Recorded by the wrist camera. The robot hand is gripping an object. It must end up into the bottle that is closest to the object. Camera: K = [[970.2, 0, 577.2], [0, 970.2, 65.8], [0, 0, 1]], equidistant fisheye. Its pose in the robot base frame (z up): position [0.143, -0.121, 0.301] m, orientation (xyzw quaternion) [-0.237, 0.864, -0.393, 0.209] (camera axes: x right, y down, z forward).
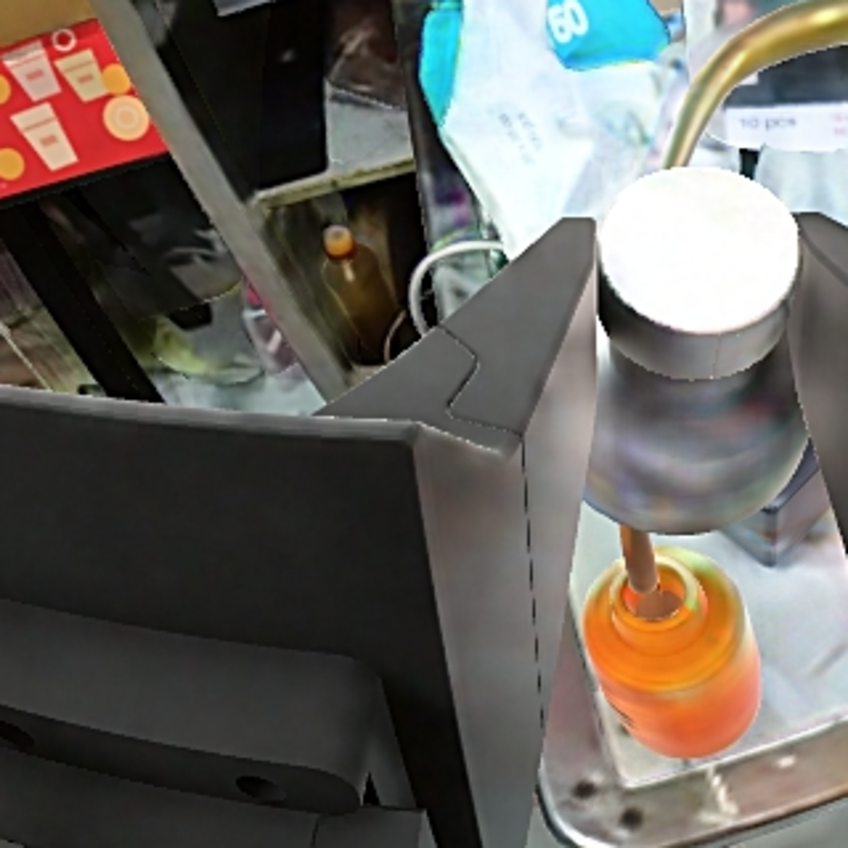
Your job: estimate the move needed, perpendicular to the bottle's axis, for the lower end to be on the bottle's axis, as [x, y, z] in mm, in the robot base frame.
[1.1, -2.8, 0.0]

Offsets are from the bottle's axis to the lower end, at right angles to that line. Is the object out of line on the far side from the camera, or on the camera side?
On the camera side, 3 mm.

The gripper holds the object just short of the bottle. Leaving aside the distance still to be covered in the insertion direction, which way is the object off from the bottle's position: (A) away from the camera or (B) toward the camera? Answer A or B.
B
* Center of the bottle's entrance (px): x=653, y=591
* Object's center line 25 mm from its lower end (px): x=648, y=546

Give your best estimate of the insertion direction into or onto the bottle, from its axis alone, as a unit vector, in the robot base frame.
[0.00, 0.00, -1.00]

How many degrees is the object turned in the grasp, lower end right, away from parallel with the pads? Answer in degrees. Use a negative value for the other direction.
0
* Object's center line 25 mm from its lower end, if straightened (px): x=628, y=536
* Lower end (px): x=643, y=581

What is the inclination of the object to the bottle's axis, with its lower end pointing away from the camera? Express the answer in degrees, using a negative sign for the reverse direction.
+8

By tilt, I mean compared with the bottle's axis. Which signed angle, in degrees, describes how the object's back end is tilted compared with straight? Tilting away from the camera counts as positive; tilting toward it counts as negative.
-8°
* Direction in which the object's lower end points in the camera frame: [0.02, 0.73, 0.68]
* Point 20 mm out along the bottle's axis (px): x=643, y=559
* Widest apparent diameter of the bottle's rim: 63 px
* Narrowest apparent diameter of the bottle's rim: 55 px

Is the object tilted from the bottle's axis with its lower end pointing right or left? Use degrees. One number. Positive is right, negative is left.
-7

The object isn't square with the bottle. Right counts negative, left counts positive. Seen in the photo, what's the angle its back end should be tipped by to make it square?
7°
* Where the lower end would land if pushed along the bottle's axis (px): x=650, y=602
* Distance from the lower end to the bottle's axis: 3 mm
